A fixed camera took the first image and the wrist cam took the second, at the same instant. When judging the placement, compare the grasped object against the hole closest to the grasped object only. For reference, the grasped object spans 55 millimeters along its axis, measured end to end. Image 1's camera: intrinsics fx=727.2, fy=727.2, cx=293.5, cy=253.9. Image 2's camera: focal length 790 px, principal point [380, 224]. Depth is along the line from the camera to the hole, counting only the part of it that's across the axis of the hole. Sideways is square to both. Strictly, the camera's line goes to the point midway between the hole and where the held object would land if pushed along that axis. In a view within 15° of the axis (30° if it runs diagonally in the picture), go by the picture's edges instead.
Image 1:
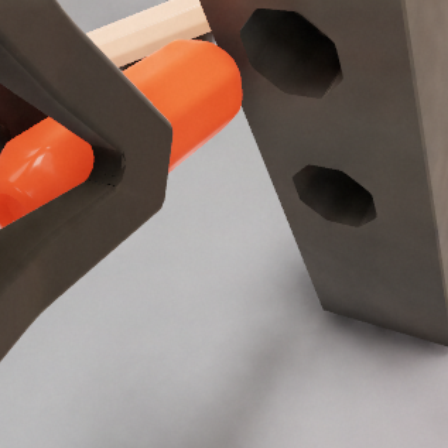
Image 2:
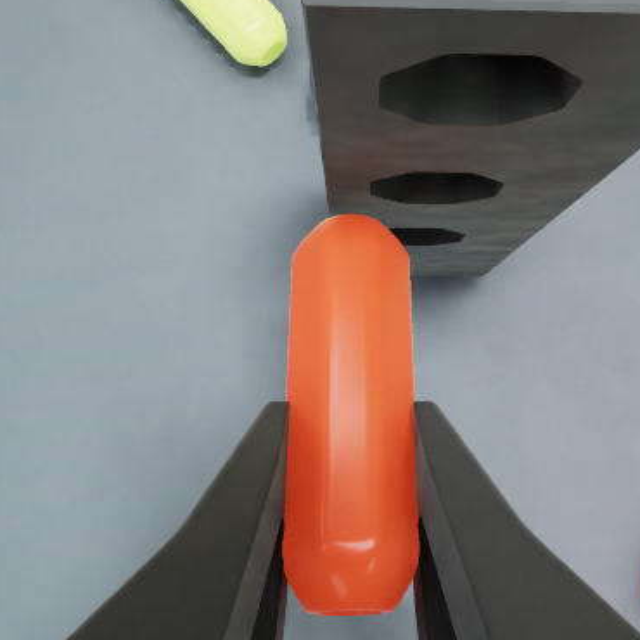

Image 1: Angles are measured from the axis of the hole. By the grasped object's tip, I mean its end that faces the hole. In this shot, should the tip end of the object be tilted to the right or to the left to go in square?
It should be tilted to the left.
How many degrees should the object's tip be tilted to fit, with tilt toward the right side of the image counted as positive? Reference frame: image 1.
-12°
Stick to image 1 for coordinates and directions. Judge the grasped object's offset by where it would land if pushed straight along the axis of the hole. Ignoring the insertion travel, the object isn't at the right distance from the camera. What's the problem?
It's too far from the camera.
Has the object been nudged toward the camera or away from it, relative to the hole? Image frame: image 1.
Away from it
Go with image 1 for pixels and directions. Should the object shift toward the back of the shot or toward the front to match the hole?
Toward the front
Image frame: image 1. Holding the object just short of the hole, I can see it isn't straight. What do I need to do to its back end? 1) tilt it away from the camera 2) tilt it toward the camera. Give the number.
1
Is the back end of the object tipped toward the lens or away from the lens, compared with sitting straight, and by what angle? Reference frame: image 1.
Toward the lens, 15°
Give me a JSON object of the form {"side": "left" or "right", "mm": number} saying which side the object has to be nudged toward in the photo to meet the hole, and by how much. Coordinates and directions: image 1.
{"side": "right", "mm": 9.7}
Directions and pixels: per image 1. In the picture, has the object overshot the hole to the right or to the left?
It has overshot to the left.
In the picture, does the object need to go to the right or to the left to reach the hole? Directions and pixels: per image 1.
It needs to go to the right.
